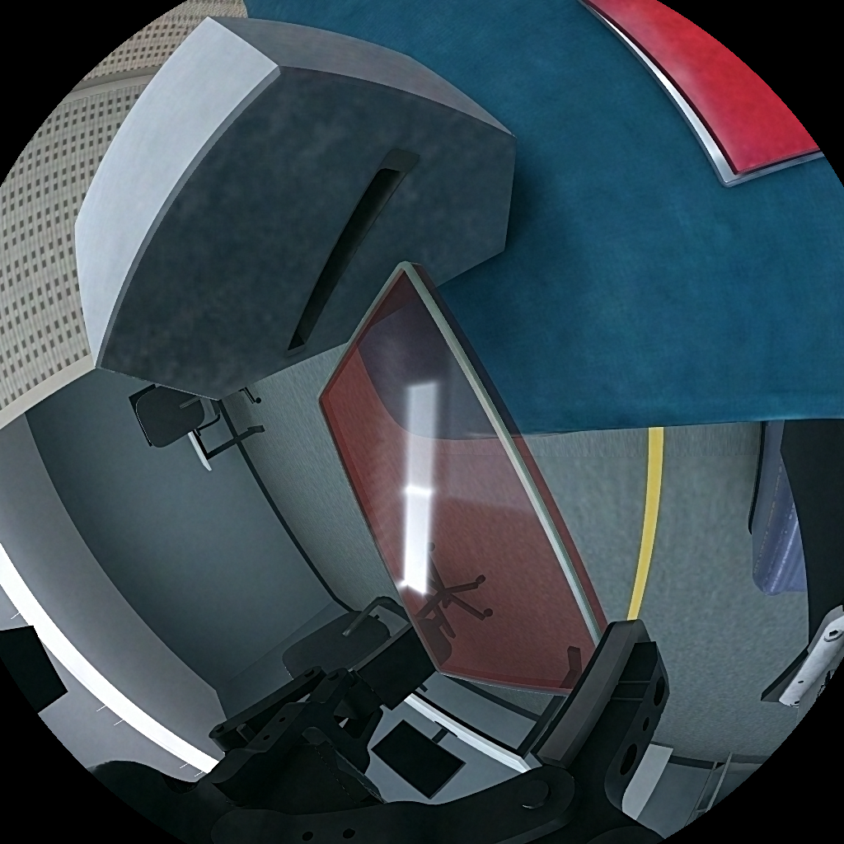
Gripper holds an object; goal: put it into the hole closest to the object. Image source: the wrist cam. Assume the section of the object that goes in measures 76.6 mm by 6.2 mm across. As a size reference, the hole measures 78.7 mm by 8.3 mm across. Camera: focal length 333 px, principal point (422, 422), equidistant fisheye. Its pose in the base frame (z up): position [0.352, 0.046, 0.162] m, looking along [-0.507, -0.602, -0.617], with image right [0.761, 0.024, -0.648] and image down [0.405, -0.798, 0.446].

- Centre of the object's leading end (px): (353, 341)
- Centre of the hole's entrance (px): (328, 279)
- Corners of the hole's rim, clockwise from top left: (380, 167), (407, 170), (305, 343), (286, 351)
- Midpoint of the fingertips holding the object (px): (518, 635)
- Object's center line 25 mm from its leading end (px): (382, 407)
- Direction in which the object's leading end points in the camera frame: [-0.42, -0.88, 0.21]
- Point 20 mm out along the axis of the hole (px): (364, 333)
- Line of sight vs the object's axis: 60.2°
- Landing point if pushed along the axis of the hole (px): (332, 308)
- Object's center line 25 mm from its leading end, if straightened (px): (394, 404)
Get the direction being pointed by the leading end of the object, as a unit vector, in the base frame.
[-0.79, 0.56, -0.25]
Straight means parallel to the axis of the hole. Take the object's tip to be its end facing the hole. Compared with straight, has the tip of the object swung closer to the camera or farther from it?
farther
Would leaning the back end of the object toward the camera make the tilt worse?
Yes
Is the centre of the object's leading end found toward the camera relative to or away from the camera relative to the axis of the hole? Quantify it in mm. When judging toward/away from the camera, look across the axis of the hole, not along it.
Away, 19.6 mm
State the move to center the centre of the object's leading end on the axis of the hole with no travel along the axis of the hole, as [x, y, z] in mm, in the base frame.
[12.1, 13.3, 8.6]
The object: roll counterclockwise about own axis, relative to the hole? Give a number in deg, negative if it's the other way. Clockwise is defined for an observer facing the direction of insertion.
-3.2
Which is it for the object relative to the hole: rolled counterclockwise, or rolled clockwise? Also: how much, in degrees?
Clockwise, 3.2°
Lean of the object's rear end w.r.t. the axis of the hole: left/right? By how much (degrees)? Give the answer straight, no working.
Left, 7.8°
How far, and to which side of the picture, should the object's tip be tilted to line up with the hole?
7.8° to the left
